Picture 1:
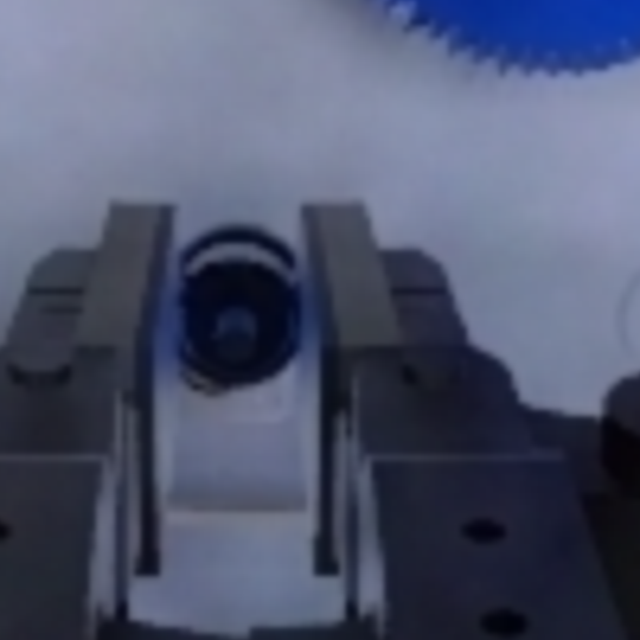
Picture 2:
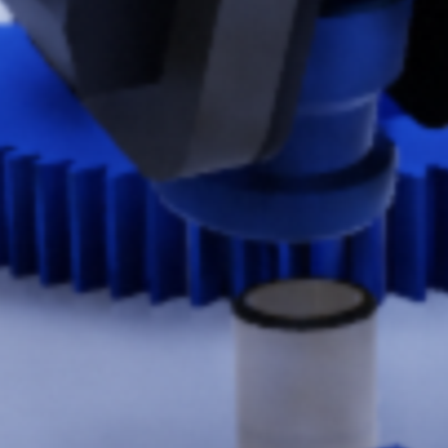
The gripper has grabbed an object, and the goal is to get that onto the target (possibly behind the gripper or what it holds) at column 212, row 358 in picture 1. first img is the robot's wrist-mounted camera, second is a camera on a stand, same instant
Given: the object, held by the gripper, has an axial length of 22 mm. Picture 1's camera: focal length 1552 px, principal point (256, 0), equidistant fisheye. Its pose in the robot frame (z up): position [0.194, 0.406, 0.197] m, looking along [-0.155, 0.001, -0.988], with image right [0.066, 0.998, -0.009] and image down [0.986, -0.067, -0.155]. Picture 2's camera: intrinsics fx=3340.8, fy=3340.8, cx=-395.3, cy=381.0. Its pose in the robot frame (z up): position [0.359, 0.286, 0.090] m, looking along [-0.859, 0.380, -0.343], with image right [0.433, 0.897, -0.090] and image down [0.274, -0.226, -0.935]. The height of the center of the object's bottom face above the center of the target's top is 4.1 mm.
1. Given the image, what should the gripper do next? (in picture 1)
Tilt the object's tail end 13.2 degrees toward the top of the picture, pivoting on its leading end. Shift the object 3 mm to the left and 8 mm toward the bottom of the picture. Then slide it straight on.

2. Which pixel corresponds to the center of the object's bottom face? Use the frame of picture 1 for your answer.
(237, 285)

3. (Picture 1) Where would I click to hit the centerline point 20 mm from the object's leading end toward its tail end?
(235, 338)

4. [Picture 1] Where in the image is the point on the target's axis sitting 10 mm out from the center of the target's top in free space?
(209, 365)

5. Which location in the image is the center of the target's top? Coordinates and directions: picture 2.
(304, 297)

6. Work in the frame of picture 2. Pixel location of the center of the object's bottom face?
(268, 188)

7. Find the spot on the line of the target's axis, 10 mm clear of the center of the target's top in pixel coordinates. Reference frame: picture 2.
(301, 134)

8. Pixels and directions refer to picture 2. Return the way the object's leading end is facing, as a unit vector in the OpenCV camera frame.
[-0.01, 0.85, 0.53]

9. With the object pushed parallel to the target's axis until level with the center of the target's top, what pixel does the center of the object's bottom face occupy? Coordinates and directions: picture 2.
(269, 252)

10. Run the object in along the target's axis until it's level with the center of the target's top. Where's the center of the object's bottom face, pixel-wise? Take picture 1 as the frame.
(238, 284)
